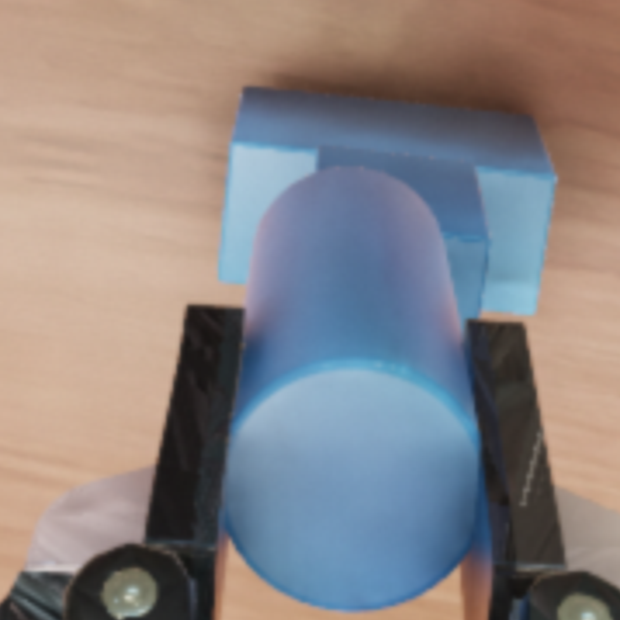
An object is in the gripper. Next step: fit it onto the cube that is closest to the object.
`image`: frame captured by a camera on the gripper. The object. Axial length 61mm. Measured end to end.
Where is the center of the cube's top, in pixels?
[390, 314]
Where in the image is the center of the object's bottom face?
[348, 257]
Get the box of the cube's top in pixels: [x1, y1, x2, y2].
[290, 217, 494, 408]
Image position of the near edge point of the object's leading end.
[345, 164]
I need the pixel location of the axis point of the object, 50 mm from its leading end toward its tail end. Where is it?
[352, 435]
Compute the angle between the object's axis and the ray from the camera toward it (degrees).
23°
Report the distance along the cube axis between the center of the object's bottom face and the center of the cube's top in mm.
5.4 mm
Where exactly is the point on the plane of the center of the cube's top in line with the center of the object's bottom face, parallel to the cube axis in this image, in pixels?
[348, 240]
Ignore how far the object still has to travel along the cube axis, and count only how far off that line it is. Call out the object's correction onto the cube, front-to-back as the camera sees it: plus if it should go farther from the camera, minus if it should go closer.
+13.1 mm
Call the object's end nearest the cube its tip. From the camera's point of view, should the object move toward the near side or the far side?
Toward the far side.
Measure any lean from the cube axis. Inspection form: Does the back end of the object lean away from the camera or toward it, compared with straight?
The back end leans 5° toward the camera.
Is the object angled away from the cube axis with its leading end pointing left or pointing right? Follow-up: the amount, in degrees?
Left, 1°
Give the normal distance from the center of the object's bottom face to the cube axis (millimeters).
14.6 mm
